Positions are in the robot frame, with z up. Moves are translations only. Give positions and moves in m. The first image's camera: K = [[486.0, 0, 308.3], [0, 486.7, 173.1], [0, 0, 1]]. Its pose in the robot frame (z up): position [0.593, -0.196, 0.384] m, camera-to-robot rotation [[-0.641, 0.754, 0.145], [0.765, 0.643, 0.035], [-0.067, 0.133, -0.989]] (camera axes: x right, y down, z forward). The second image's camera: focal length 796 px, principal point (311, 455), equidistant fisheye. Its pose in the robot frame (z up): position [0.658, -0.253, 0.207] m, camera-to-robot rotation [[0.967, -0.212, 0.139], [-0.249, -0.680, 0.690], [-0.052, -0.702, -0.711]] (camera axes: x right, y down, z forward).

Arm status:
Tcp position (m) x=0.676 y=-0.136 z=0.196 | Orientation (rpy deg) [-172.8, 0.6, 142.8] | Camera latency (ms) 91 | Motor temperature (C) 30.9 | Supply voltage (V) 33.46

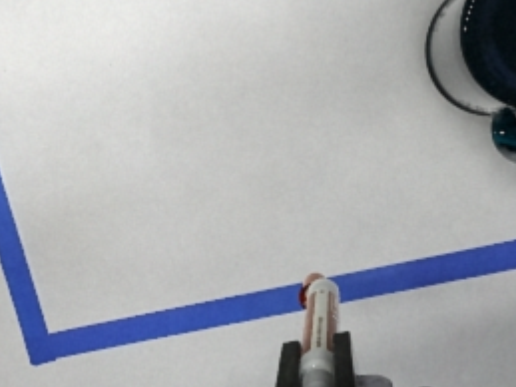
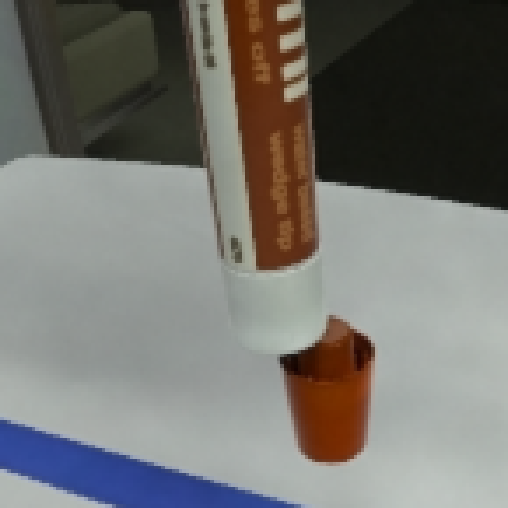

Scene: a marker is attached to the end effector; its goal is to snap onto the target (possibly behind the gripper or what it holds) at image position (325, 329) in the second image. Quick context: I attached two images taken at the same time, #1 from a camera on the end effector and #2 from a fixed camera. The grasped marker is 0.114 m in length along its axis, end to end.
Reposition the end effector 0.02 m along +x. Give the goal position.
x=0.696 y=-0.136 z=0.196
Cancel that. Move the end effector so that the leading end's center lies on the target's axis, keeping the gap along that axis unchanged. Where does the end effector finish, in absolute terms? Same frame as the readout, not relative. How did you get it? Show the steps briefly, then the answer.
Now at x=0.676 y=-0.136 z=0.196
Move by x=0.008 y=0.000 z=0.000
x: 0.676 + 0.008 = 0.684
y: -0.136 + 0.000 = -0.136
z: 0.196 + 0.000 = 0.196
=> x=0.684 y=-0.136 z=0.196
